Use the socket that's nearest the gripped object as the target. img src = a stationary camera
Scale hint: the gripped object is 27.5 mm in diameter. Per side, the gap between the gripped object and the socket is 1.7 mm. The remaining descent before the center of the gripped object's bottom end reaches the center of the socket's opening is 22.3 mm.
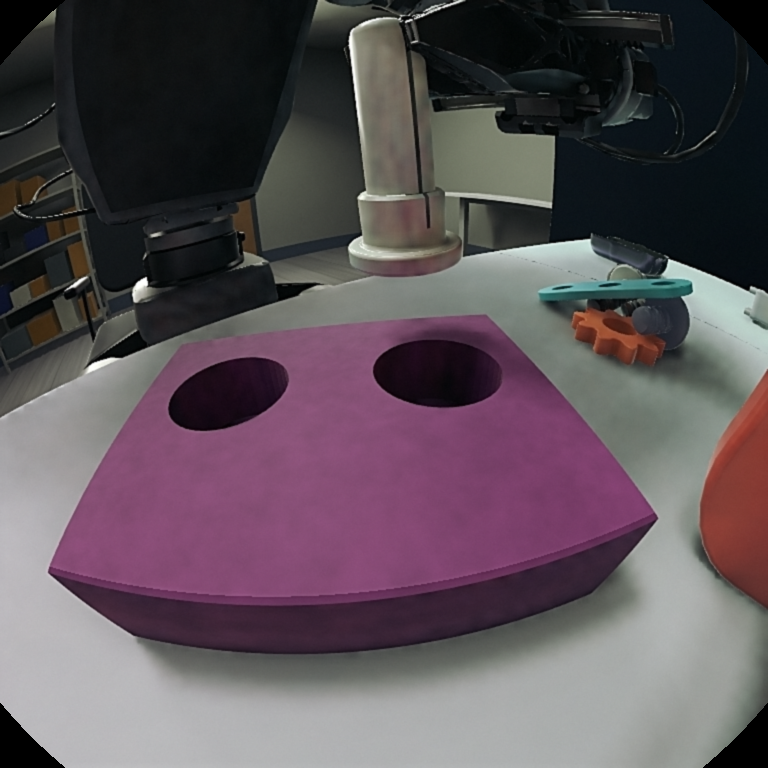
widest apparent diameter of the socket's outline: 130 px
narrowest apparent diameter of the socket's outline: 67 px
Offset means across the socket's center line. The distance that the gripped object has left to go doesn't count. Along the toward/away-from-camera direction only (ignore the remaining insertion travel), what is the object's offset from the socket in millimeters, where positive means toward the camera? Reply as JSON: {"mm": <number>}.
{"mm": -14.2}
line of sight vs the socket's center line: 59.6°
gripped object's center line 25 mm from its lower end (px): [398, 160]
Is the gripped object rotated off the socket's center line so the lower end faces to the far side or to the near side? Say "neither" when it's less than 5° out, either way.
far side
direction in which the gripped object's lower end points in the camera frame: [0.09, 0.77, 0.63]
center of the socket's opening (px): [438, 368]
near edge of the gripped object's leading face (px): [403, 281]
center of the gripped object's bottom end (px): [406, 260]
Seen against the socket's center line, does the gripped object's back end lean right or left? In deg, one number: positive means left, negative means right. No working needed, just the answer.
2.9
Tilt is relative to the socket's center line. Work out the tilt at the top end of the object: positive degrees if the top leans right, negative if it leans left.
-2.9°
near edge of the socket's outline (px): [440, 407]
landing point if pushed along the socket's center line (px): [406, 340]
